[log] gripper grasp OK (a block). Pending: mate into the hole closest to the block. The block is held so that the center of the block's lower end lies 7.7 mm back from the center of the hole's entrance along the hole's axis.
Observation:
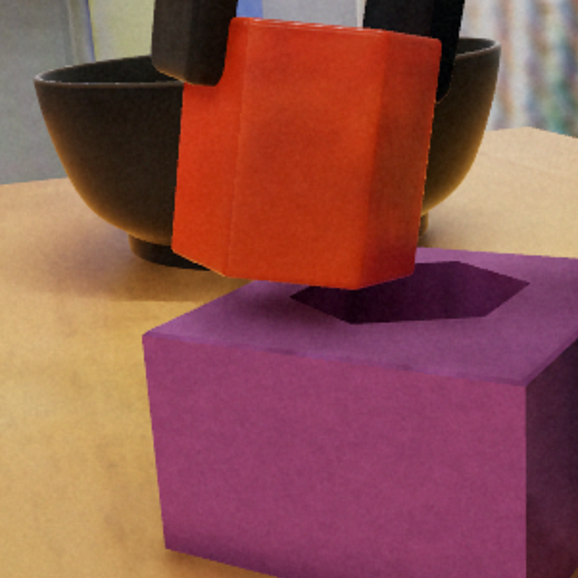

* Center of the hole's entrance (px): (408, 290)
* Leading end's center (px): (292, 264)
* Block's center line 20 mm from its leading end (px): (303, 148)
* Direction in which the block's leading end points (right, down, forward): [-0.09, 0.97, 0.23]
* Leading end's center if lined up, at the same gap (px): (407, 248)
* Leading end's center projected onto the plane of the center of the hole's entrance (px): (294, 307)

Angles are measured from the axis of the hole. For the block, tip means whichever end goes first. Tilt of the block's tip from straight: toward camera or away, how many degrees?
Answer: Toward, 4.7°

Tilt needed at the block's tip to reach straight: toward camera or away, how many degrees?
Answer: Away, 4.7°

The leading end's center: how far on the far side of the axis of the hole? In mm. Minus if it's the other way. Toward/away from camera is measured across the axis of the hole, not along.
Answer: -7.2

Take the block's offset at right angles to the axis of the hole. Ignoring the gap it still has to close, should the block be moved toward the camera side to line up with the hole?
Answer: No

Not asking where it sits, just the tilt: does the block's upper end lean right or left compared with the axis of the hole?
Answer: Right

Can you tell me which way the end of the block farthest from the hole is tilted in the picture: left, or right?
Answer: Right
